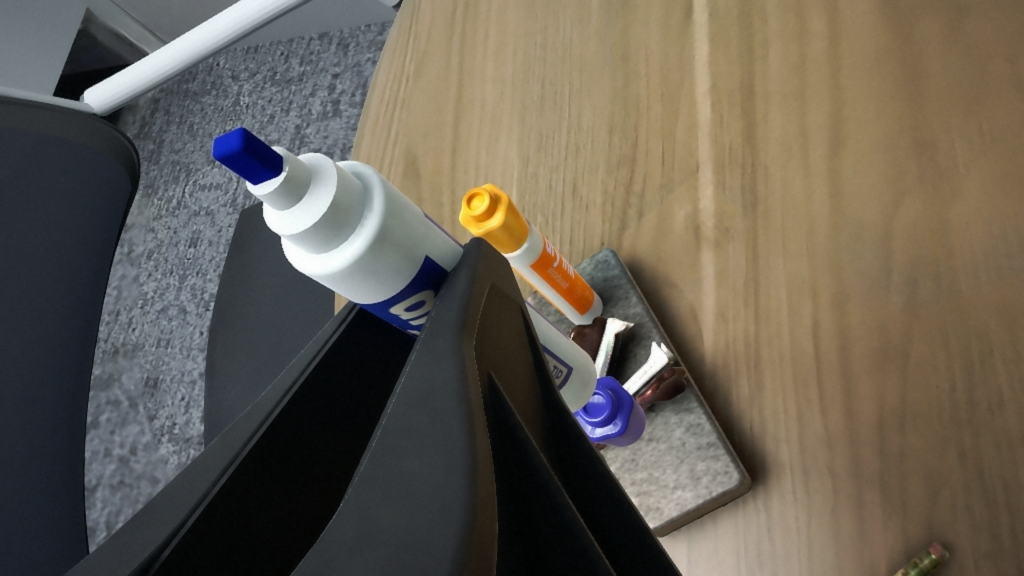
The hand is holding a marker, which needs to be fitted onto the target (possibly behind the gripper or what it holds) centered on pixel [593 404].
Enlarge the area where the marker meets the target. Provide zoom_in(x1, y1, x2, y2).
zoom_in(490, 300, 660, 470)
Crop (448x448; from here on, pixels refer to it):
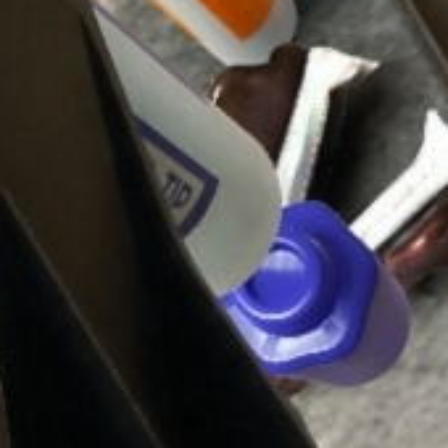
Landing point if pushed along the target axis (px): (294, 277)
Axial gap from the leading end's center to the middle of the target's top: 32 mm
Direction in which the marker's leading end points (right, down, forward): [0.41, 0.36, 0.84]
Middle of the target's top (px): (273, 274)

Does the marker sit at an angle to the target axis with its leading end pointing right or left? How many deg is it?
Right, 0.6 deg
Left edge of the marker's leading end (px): (104, 220)

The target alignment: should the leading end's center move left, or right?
Left
